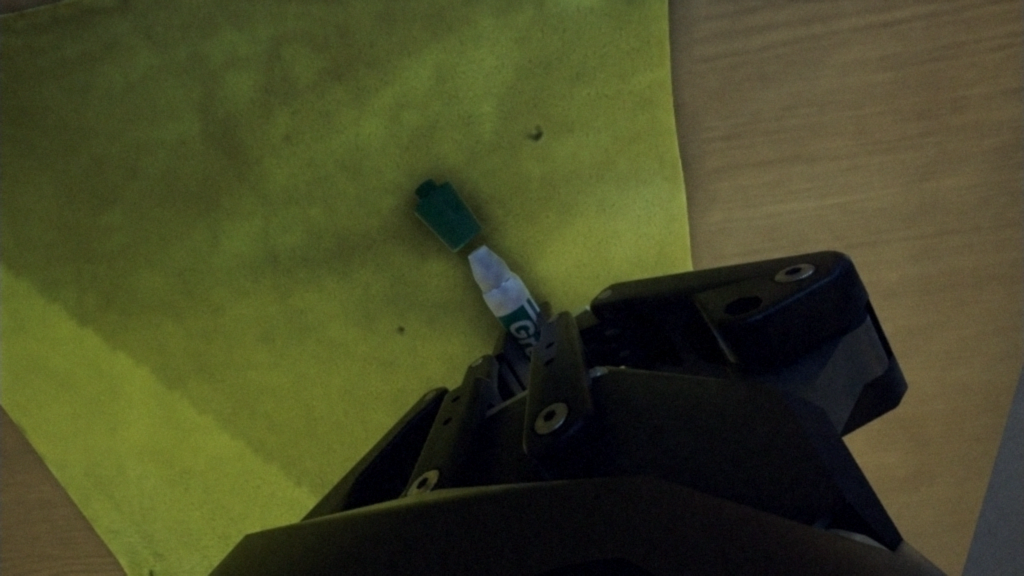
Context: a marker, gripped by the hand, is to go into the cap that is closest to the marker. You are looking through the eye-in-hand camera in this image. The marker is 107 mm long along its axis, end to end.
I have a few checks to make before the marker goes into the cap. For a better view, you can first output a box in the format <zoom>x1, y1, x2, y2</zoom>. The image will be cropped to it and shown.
<zoom>420, 210, 550, 340</zoom>
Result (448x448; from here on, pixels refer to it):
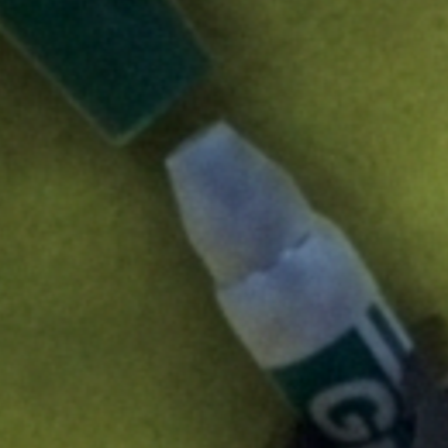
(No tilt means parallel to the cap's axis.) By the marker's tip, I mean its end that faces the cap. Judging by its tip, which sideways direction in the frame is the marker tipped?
Right
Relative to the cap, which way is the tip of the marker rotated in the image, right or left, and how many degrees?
Right, 6 degrees
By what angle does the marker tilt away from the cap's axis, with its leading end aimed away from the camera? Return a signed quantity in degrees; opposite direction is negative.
-4
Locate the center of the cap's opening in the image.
(168, 105)
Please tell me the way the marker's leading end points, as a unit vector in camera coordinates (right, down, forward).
[-0.53, -0.80, -0.27]
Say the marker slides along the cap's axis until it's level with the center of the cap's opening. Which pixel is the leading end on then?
(166, 107)
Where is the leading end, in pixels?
(192, 139)
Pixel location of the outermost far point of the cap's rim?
(167, 105)
